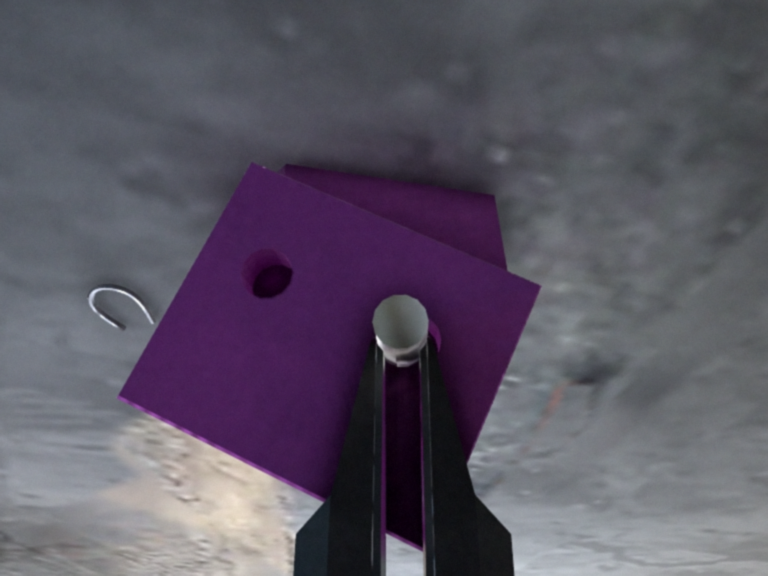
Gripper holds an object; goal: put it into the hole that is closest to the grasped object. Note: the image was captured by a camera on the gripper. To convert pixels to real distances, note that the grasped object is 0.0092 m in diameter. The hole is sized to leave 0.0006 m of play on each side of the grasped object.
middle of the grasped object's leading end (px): (402, 342)
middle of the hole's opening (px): (414, 339)
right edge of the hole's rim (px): (441, 339)
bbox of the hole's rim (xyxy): [387, 313, 440, 366]
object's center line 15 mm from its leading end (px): (400, 325)
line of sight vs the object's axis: 11.3°
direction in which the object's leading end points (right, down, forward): [0.04, 0.28, 0.96]
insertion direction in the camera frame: [0.03, 0.27, 0.96]
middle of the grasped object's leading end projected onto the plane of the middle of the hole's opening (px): (402, 344)
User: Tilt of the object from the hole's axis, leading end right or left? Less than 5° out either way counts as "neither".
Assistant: neither
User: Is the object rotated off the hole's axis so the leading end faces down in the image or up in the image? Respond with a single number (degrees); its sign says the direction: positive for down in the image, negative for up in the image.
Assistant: 0.4
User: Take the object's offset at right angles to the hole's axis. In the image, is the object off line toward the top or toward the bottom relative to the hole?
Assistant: Toward the bottom
